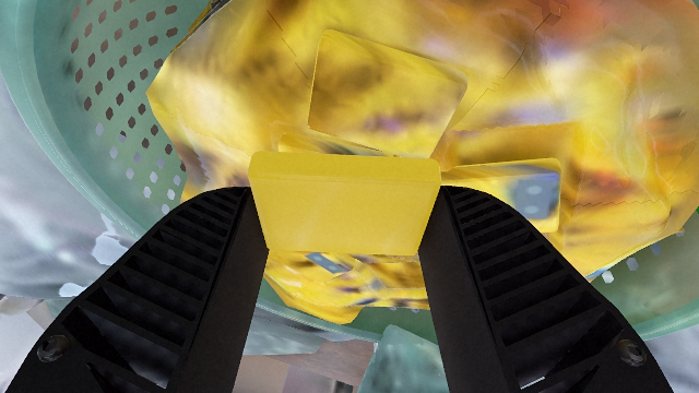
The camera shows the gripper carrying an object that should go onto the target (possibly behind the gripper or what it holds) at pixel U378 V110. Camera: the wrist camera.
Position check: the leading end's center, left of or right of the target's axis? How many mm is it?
2.5 mm left
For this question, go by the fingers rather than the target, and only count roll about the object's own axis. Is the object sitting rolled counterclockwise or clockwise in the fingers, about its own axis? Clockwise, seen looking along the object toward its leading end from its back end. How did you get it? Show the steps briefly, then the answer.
Across its leading end, its midline runs from x=261, y=194 to x=426, y=201
Square in the fingers, that would run from x=261, y=195 to x=426, y=200
So it's rolled about 2° clockwise
Final answer: clockwise
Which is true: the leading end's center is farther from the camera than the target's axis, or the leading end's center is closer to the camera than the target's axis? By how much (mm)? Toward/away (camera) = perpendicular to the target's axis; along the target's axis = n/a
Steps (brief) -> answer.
Leading end at x=344, y=197, target at x=378, y=110
Gap along the axis ≈ 30.4 mm
Pushed straight on, it lands at x=367, y=116
Its miss has a component of 8.4 px farther from the camera
Scale that way ≈ 2.71 px/mm
Offset = 8.4 / 2.71 = 3.1 mm
Final answer: 3.1 mm farther
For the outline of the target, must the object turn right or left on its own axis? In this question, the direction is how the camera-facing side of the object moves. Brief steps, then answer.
Across its leading end, its midline runs from x=261, y=194 to x=426, y=201
Matched to the target, that would run from x=260, y=185 to x=422, y=208
So it's rolled about 9° left
Final answer: right
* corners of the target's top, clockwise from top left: x=317, y=39, x=470, y=86, x=426, y=166, x=305, y=129
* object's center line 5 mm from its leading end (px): x=343, y=214
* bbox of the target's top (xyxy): [305, 39, 470, 166]
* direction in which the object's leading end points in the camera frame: [0.03, -0.80, 0.61]
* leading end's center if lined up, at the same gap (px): x=356, y=193
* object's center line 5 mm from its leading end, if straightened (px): x=339, y=214
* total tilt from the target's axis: 11°
